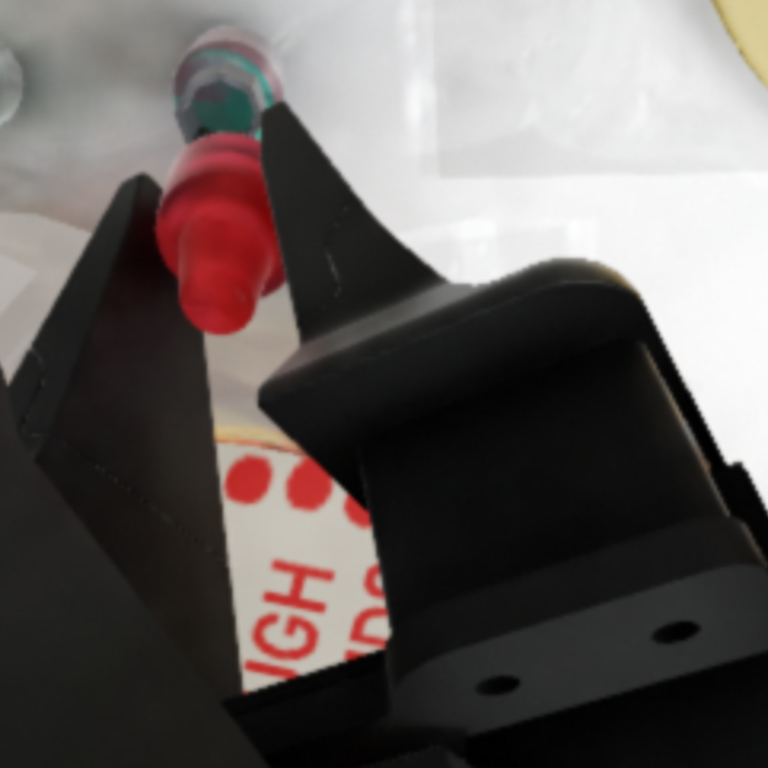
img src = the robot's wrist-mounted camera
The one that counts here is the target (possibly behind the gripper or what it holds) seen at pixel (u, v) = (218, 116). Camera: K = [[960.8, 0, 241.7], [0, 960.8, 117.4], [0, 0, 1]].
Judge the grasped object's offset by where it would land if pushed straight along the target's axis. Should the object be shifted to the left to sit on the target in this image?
Yes

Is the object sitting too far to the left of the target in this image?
No

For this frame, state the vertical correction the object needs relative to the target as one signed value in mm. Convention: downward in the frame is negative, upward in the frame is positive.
+4.7 mm

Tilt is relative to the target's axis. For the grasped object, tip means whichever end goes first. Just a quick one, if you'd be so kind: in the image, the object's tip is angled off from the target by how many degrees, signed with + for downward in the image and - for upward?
-9°

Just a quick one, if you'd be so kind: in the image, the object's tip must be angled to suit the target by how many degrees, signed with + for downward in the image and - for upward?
+9°
